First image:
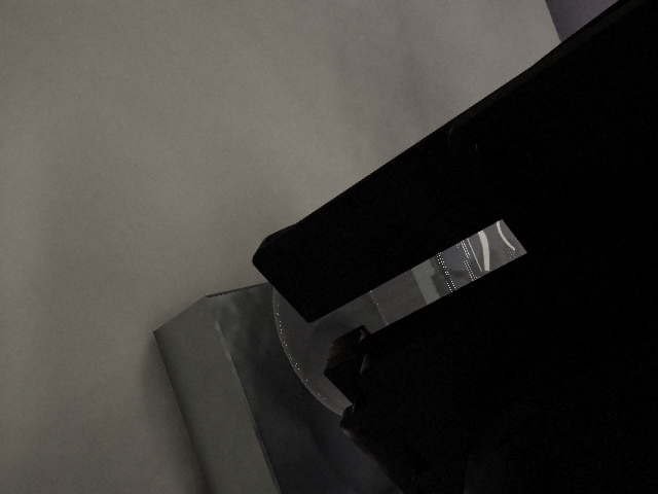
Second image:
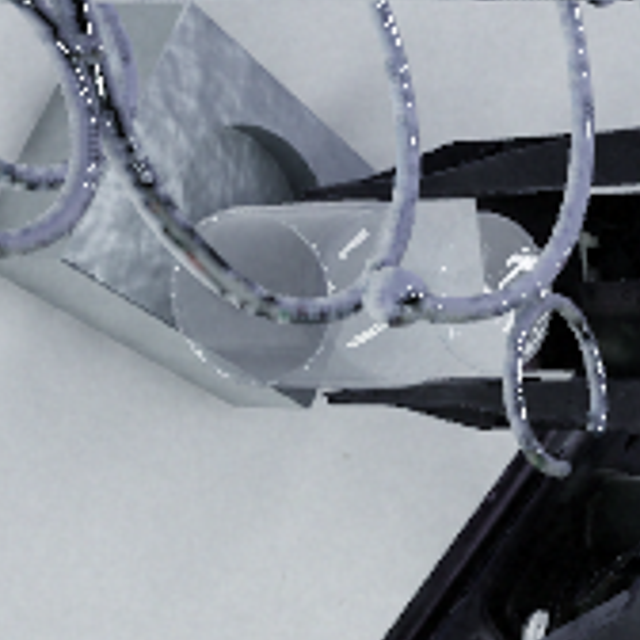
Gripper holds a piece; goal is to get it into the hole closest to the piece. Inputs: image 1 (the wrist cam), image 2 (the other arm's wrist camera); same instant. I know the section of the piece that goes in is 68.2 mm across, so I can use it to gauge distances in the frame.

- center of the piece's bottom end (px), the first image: (339, 330)
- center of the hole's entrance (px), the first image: (375, 399)
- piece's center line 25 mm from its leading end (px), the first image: (391, 304)
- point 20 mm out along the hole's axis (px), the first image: (413, 385)
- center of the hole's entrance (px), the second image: (256, 221)
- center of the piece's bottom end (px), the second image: (257, 297)
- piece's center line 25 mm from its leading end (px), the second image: (307, 296)
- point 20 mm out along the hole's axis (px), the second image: (301, 222)
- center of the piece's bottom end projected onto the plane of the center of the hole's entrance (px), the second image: (246, 297)
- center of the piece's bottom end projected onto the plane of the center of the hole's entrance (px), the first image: (331, 334)
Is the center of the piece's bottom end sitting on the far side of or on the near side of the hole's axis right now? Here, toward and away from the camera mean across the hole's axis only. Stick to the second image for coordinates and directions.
near side
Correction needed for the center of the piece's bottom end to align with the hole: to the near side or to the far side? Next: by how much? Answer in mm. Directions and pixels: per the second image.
6.9 mm to the far side
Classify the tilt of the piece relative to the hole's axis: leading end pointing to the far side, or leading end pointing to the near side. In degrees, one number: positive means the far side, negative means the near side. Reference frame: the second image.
7
